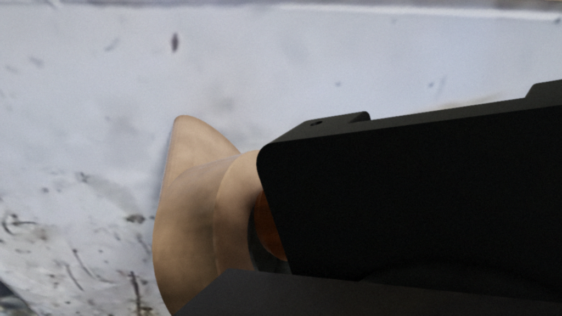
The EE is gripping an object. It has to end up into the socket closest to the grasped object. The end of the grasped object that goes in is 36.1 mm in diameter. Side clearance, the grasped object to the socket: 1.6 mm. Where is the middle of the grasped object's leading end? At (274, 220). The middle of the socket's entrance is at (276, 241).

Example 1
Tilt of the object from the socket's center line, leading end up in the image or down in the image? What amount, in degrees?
Up, 1°
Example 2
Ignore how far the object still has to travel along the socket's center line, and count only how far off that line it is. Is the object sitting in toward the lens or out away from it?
in
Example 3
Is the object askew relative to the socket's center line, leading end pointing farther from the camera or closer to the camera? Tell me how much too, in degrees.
Farther, 1°
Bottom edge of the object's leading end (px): (279, 256)
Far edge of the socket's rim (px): (298, 237)
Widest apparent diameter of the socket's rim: 89 px
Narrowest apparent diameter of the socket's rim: 48 px
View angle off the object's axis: 56°
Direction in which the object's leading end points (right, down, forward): [-0.83, 0.19, 0.53]
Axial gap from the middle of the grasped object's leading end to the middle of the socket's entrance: 3.6 mm
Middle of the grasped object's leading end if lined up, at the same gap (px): (283, 240)
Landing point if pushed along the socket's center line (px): (268, 221)
